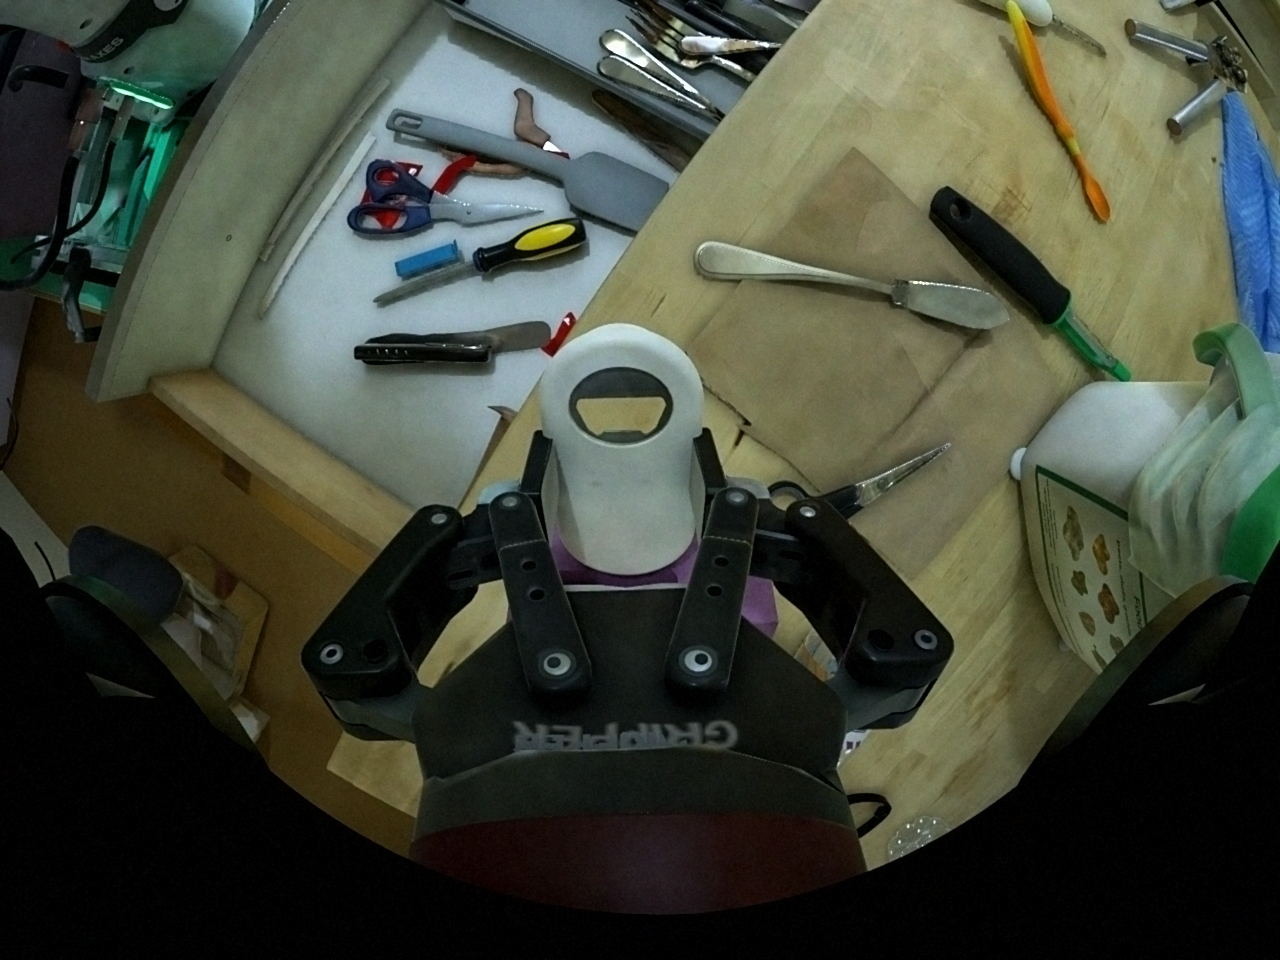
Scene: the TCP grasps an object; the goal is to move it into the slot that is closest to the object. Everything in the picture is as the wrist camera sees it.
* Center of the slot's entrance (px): (611, 582)
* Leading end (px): (628, 570)
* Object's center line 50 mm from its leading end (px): (624, 476)
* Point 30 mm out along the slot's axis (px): (606, 535)
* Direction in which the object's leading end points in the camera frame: [0.02, 0.74, 0.67]
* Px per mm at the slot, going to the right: 2.5
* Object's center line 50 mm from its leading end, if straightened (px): (623, 485)
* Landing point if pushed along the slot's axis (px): (628, 570)
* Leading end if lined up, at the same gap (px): (611, 581)
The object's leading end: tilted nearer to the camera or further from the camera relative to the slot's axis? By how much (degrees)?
Nearer, 5°
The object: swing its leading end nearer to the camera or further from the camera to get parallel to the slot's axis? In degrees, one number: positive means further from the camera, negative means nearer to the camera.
5
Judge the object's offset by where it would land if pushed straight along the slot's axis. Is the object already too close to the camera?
No
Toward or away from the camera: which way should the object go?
Toward the camera
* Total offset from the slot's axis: 9 mm
